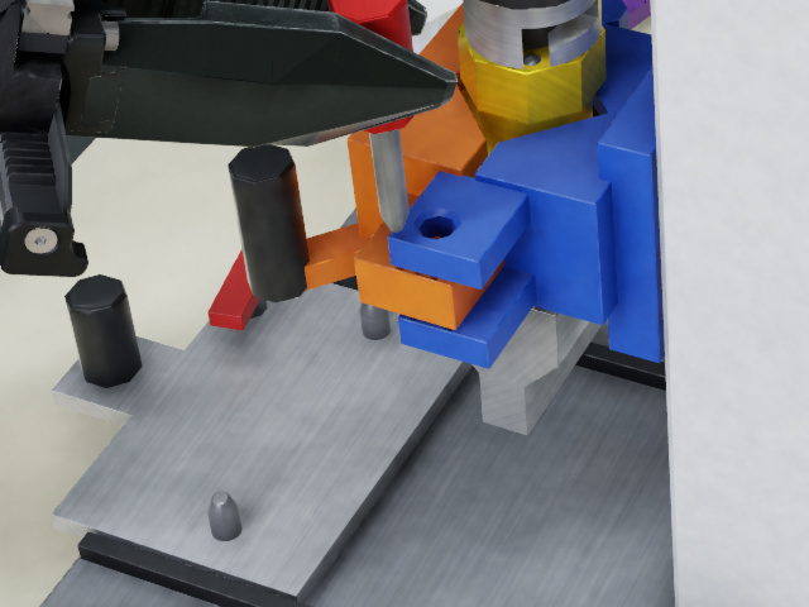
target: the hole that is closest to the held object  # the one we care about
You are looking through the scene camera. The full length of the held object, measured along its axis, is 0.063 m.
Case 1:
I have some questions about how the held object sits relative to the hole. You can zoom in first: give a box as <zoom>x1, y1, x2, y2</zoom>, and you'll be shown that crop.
<zoom>290, 90, 480, 280</zoom>
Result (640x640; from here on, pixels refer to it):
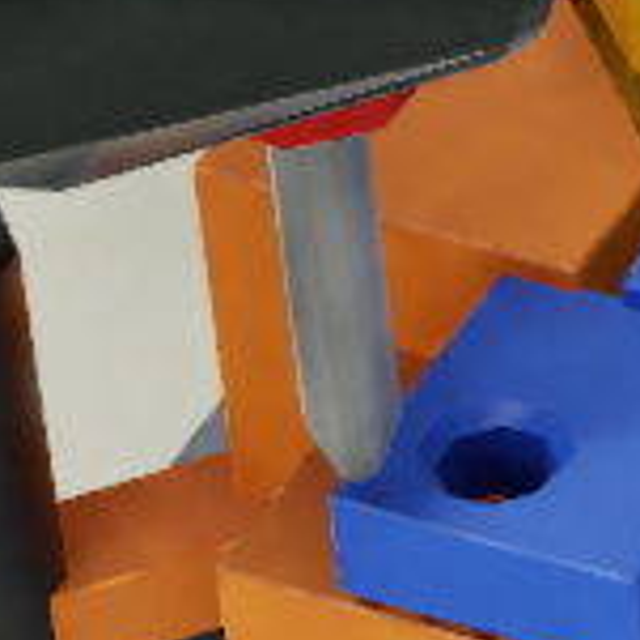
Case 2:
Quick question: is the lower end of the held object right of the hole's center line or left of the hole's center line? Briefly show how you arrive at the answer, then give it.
Lower end at (359, 469), hole at (495, 451)
Gap along the axis ≈ 1.1 mm
Pushed straight in, it lands at (361, 483)
Its miss has a component of 136.5 px left
Scale that way ≈ 15.71 px/mm
Offset = 136.5 / 15.71 = 8.7 mm
Final answer: left
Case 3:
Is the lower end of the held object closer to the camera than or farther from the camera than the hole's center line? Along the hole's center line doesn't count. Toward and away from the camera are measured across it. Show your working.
Lower end at (359, 469), hole at (495, 451)
Gap along the axis ≈ 1.1 mm
Pushed straight in, it lands at (361, 483)
Its miss has a component of 15.6 px closer to the camera
Scale that way ≈ 10.12 px/mm
Offset = 15.6 / 10.12 = 1.5 mm
Final answer: closer
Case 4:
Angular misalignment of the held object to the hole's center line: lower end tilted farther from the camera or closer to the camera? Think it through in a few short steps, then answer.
If it were straight, the held object would be seen about 50° from end-on
It's seen about 47° from end-on
Its upper end leans 50 - 47 = 3° closer to the camera, so its lower end points farther from the camera
Final answer: farther
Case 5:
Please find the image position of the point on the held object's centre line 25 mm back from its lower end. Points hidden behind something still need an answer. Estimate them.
(321, 172)
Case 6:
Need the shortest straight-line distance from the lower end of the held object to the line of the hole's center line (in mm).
8.8 mm
